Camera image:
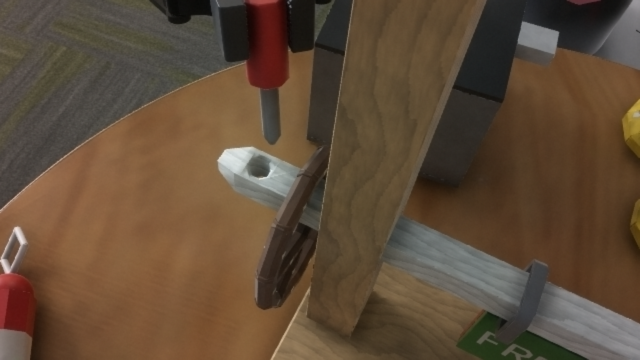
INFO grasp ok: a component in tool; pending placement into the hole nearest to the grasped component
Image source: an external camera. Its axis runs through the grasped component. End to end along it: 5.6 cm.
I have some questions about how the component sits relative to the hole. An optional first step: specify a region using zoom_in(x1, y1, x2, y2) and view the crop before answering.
zoom_in(200, 70, 350, 220)
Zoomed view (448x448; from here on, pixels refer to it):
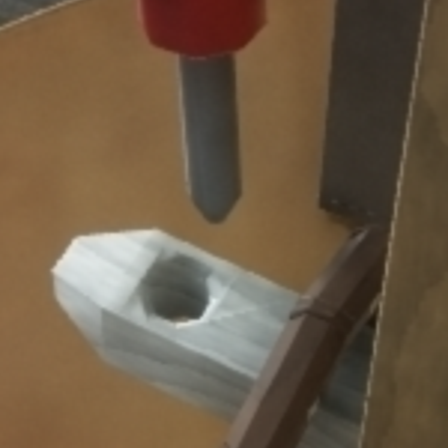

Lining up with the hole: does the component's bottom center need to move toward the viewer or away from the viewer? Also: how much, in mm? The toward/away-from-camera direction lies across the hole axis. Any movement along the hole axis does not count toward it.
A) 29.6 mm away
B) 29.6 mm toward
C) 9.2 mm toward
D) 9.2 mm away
C

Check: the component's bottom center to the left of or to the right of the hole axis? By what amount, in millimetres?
right, 4.4 mm

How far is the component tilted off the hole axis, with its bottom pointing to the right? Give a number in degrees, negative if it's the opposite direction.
3

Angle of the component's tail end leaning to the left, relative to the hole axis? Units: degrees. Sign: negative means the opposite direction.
3

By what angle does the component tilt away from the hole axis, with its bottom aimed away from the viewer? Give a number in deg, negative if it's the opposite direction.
-16

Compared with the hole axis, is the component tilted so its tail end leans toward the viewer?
no

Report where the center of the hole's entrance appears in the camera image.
(180, 291)

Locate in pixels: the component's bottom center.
(216, 218)

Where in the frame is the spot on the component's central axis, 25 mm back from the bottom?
(204, 41)

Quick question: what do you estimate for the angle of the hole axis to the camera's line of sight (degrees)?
32°

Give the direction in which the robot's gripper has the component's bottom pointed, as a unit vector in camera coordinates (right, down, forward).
[0.00, 0.74, 0.68]

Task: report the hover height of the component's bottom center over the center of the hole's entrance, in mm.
1.8 mm

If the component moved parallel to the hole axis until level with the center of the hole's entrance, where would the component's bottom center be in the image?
(216, 226)
